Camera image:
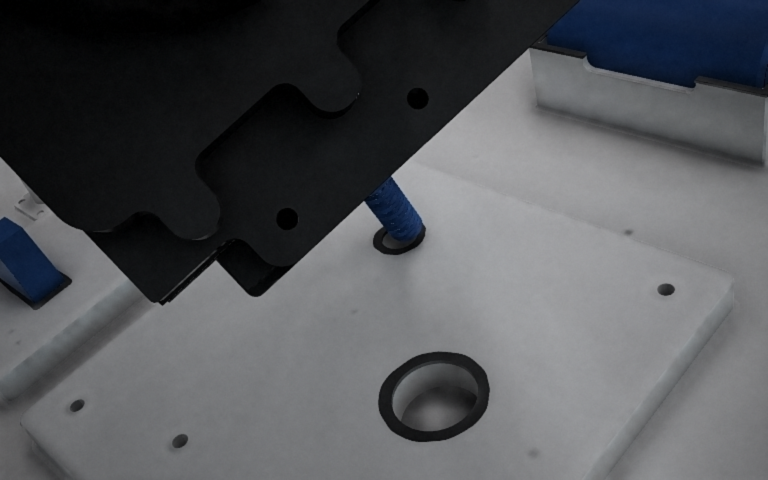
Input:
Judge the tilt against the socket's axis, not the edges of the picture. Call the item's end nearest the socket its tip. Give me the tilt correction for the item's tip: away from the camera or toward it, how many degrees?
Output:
Toward the camera, 8°

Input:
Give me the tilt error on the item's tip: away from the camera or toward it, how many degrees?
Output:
Away from the camera, 8°

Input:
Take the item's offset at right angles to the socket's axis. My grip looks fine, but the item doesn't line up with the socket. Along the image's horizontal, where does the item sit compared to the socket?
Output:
To the right of it.

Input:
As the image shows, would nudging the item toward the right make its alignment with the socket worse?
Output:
Yes

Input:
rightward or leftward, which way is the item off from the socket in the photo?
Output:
rightward

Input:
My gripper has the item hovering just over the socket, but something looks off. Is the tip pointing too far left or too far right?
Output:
Too far right.

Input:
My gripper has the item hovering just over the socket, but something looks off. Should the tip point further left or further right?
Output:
Further left.

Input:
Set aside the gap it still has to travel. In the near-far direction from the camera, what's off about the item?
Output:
It's too near the camera.

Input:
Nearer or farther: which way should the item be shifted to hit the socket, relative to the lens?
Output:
Farther
